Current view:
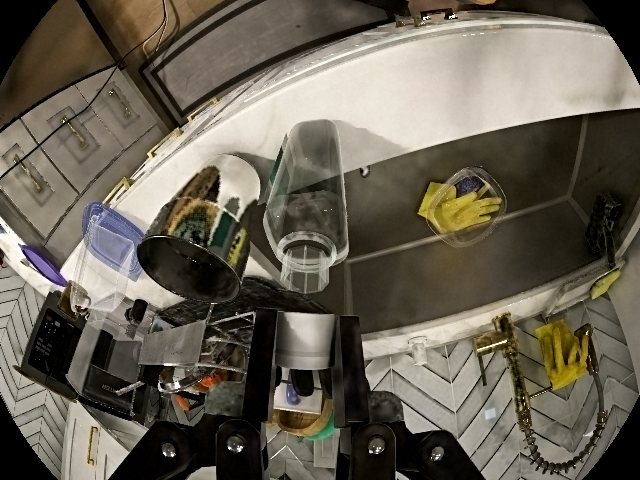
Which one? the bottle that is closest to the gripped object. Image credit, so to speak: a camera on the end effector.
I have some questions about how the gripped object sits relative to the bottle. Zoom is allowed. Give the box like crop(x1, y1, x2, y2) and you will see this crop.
crop(210, 230, 380, 400)
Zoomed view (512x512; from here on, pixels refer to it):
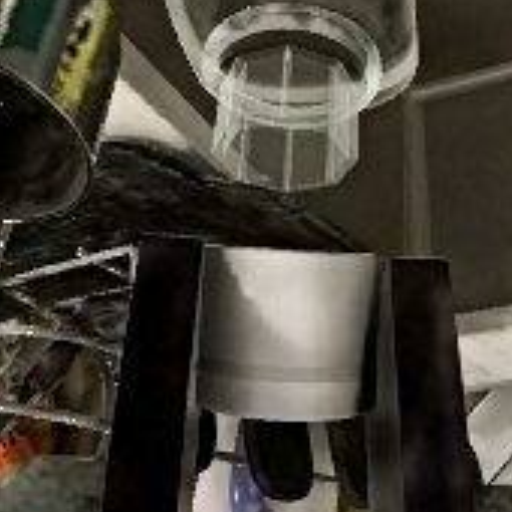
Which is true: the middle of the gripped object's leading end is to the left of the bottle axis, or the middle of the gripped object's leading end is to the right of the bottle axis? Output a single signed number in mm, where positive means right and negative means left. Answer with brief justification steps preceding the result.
Leading end at [288, 251], bottle at [284, 157]
Gap along the axis ≈ 10.6 mm
Pushed straight on, it lands at [293, 177]
Its miss has a component of 9.9 px right
Scale that way ≈ 7.91 px/mm
Offset = 9.9 / 7.91 = 1.3 mm
So: 1.3
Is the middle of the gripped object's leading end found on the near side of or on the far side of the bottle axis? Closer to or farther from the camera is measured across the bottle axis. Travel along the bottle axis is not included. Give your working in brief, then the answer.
Leading end at [288, 251], bottle at [284, 157]
Gap along the axis ≈ 10.6 mm
Pushed straight on, it lands at [293, 177]
Its miss has a component of 18.9 px to the far side
Scale that way ≈ 4.09 px/mm
Offset = 18.9 / 4.09 = 4.6 mm
So: Far side
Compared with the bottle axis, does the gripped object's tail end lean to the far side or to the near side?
Far side
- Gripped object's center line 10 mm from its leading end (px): [284, 332]
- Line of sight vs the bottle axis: 58°
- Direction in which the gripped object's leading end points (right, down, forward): [0.05, -0.95, 0.31]
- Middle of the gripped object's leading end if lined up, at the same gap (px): [278, 233]
